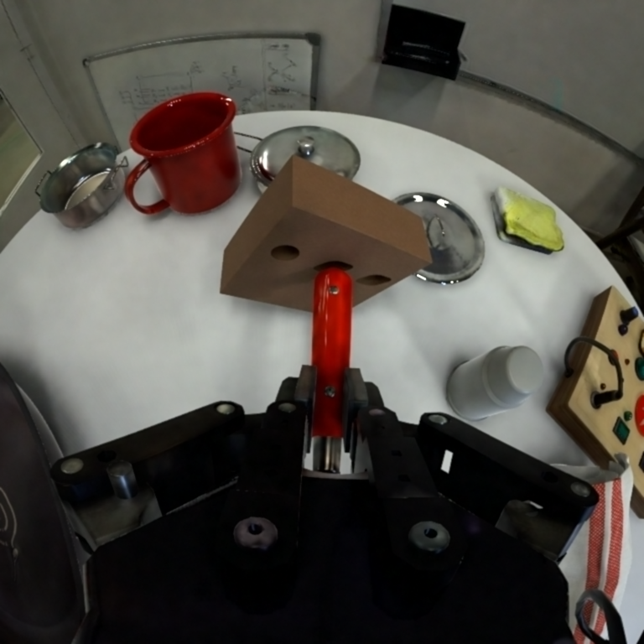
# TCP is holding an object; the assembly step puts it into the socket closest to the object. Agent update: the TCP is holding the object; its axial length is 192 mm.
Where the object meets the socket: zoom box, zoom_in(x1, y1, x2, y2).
zoom_in(240, 210, 410, 380)
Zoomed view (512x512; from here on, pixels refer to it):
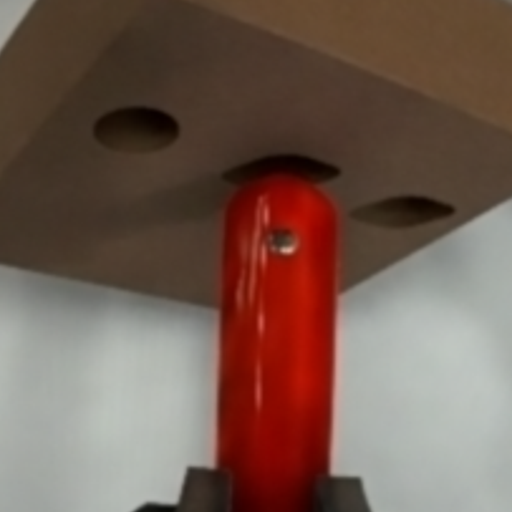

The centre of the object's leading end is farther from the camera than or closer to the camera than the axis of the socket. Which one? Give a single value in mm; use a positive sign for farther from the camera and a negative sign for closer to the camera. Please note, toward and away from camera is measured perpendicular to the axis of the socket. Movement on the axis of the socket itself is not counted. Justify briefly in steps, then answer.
Leading end at [283, 180], socket at [281, 174]
Gap along the axis ≈ 1.4 mm
Pushed straight in, it lands at [282, 173]
Its miss has a component of 0.8 px closer to the camera
Scale that way ≈ 2.83 px/mm
Offset = 0.8 / 2.83 = 0.3 mm
=> -0.3

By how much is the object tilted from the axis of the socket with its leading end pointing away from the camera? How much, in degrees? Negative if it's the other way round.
6

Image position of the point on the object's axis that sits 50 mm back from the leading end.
[273, 448]

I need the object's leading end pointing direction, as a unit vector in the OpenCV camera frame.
[0.05, -0.89, 0.45]

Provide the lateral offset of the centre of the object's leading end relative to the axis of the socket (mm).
0.3 mm
